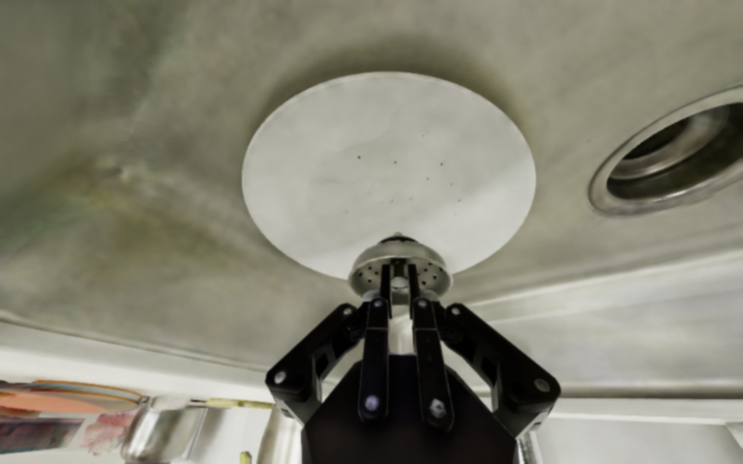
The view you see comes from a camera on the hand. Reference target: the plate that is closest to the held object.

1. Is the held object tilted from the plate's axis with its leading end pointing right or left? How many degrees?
left, 1°

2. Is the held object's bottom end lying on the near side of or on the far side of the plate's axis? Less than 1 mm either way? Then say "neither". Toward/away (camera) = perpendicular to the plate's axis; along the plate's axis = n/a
far side

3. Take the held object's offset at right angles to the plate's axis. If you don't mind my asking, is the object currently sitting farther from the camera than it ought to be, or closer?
farther
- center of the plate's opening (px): [387, 224]
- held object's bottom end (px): [397, 233]
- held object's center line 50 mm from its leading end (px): [399, 283]
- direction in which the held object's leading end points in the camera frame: [0.05, -0.77, 0.64]
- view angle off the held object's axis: 51°
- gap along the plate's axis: 2.4 mm
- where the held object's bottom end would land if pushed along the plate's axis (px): [397, 231]
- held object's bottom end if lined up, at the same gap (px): [387, 226]
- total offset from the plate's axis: 13.7 mm
